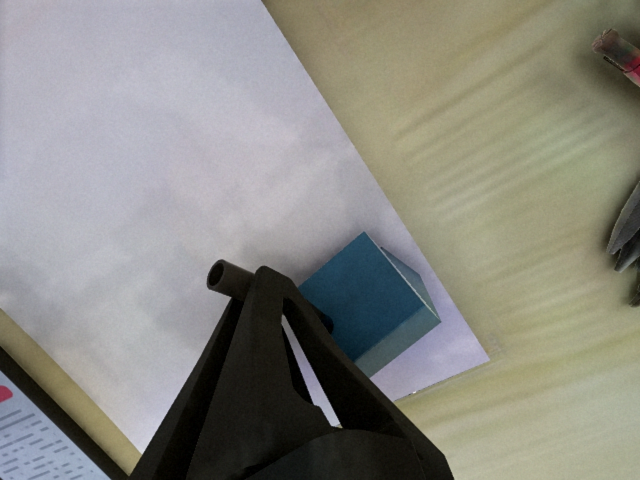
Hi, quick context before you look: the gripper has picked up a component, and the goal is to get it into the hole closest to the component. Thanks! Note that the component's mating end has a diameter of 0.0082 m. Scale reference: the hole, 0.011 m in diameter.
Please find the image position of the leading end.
(322, 316)
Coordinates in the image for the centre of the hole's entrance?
(321, 327)
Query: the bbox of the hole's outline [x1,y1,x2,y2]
[310, 314, 333, 341]
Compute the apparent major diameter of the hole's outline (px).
28
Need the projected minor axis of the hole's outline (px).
23
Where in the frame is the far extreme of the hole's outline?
(311, 322)
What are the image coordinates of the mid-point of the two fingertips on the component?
(263, 282)
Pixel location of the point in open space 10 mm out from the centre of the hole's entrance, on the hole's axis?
(308, 320)
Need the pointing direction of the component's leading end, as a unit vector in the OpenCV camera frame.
[0.67, 0.40, 0.63]
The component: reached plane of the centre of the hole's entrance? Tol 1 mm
Yes
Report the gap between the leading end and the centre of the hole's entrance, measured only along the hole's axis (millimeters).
0.3
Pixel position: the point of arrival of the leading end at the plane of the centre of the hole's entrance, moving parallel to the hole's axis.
(322, 317)
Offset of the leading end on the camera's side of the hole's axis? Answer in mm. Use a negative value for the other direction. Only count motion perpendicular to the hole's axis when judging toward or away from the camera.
-1.8
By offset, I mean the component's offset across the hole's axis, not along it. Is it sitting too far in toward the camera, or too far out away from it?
Too far out away from it
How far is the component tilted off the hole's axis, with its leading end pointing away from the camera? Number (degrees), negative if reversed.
-11
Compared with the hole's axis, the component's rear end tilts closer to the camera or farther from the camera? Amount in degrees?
11 degrees farther
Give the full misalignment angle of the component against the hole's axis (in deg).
12
